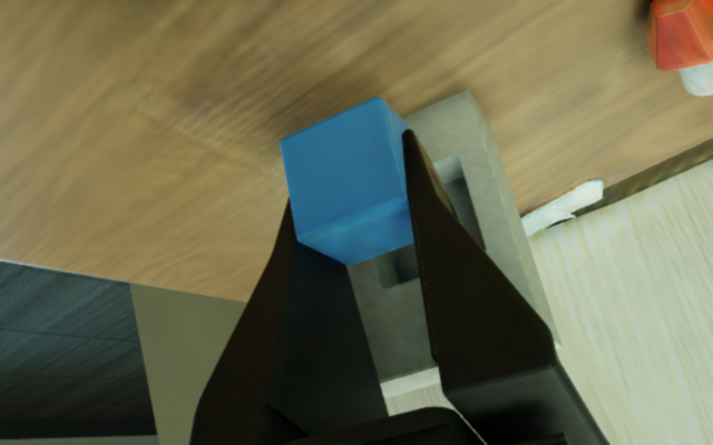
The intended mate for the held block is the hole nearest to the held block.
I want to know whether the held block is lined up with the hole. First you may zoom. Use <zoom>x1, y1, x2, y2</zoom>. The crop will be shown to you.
<zoom>320, 70, 580, 330</zoom>
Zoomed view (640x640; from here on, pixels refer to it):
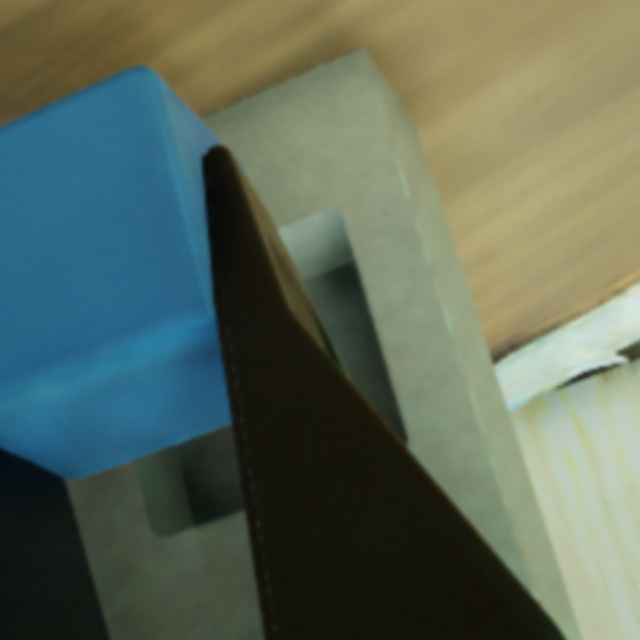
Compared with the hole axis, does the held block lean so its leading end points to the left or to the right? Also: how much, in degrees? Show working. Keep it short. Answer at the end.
Leading end at [158, 323]
20 mm back along its center line: [83, 265]
If it were straight, that would be at [81, 261]
The difference has a component of 1.9 px to the right
At about 8.6 px/mm, that's 1.9 / 8.6 = 0.2 mm
Its back end leans asin(0.2 / 20) = 1° that way, so its leading end points to the left
=> left, 1 degree
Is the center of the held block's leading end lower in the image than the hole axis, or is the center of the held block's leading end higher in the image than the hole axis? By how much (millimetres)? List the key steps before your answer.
Leading end at [158, 323], hole at [246, 372]
Gap along the axis ≈ 29.2 mm
Pushed straight in, it lands at [250, 396]
Its miss has a component of 25.2 px toward the bottom of the picture
Scale that way ≈ 7.18 px/mm
Offset = 25.2 / 7.18 = 3.5 mm
=> lower, 3.5 mm
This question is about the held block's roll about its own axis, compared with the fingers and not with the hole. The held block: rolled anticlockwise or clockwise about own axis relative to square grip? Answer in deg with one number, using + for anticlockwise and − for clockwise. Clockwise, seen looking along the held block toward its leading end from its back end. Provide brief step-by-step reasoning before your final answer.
Across its leading end, its midline runs from [46, 367] to [277, 276]
Square in the fingers, that would run from [46, 365] to [278, 278]
So it's rolled about 1° anticlockwise
=> 1
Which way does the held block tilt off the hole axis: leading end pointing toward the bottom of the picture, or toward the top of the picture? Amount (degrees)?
up, 1 degree
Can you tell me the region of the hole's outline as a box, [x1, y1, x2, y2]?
[100, 204, 412, 541]
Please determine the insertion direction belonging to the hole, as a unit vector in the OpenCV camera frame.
[0.45, 0.30, 0.84]
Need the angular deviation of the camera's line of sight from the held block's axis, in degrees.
30 degrees
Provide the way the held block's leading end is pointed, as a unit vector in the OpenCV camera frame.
[0.44, 0.28, 0.85]
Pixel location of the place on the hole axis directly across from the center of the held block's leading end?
[154, 296]
